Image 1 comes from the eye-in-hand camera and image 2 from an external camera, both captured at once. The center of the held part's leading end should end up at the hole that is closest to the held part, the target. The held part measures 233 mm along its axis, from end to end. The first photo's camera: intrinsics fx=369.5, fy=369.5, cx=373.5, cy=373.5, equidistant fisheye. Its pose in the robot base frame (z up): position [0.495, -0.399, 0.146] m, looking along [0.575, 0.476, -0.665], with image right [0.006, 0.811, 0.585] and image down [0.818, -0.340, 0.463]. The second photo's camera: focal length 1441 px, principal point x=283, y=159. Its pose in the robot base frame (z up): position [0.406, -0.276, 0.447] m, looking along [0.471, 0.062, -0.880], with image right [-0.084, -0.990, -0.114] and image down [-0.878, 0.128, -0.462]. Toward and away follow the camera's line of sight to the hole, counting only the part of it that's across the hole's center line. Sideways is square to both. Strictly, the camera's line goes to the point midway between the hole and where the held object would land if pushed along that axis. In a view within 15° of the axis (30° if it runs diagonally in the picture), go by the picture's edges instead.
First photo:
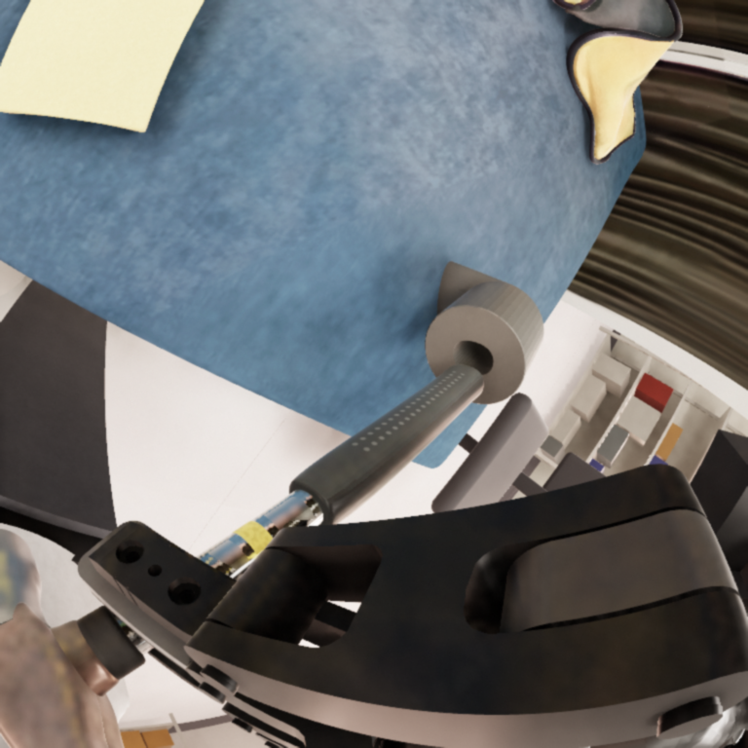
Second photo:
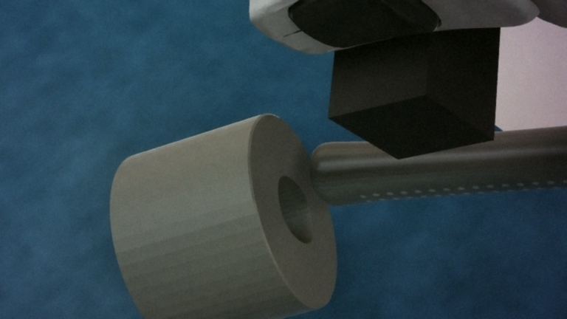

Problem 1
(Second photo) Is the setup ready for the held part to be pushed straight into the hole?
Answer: No. Swing the held part's tail end 11.1° toward the top of the picture and 6.3° away from the viewer, pivoting on its leading end. Shift the held part 8.0 mm toward the bottom of the picture and 2.4 mm toward the viewer. Then push it straight in.
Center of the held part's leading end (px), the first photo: x=466, y=379
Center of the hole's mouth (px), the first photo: x=472, y=358
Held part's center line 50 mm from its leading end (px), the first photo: x=427, y=412
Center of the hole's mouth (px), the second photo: x=295, y=209
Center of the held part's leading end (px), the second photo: x=323, y=175
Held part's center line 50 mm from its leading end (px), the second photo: x=472, y=164
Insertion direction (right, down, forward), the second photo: [-0.90, 0.27, 0.35]
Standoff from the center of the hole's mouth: 11.3 mm
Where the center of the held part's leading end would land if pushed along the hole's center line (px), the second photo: x=291, y=184
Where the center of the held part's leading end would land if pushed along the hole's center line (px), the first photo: x=473, y=370
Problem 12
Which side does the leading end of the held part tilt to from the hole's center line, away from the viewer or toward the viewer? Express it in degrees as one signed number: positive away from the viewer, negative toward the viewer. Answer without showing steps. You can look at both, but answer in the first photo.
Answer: 11.7
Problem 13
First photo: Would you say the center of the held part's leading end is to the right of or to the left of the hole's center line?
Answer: Right
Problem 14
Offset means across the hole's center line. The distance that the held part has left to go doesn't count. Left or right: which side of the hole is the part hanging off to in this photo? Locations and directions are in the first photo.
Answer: right
